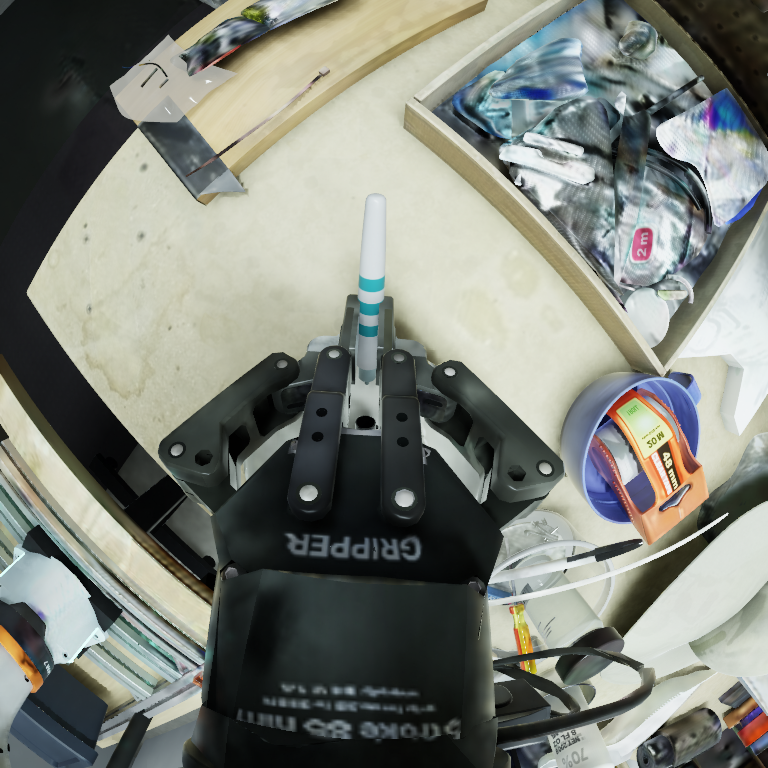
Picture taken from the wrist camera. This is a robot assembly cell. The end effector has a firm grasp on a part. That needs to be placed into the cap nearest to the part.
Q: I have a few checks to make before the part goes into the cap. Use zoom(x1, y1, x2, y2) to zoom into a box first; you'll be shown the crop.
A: zoom(300, 350, 440, 490)
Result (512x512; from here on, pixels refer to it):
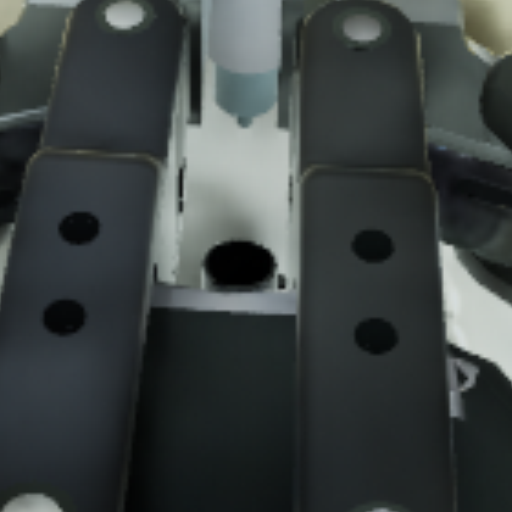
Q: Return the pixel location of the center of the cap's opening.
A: (239, 263)
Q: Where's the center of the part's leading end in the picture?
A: (244, 125)
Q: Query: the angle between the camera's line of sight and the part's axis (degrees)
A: 43.2°
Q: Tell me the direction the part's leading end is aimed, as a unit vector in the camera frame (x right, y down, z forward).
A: [-0.06, 0.68, 0.73]
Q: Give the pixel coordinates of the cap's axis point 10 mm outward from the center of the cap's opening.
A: (240, 216)
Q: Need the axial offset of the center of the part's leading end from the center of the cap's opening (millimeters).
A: 30 mm
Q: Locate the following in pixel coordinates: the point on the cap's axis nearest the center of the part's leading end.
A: (241, 113)
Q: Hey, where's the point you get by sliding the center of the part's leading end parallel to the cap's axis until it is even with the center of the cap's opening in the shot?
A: (242, 276)
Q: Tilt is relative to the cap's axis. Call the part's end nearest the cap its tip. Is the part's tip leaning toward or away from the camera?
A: It's leaning away from the camera.
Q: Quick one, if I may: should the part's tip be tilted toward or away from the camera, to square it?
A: Toward
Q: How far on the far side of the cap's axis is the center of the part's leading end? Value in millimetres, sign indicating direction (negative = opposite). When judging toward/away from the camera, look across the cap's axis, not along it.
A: -3
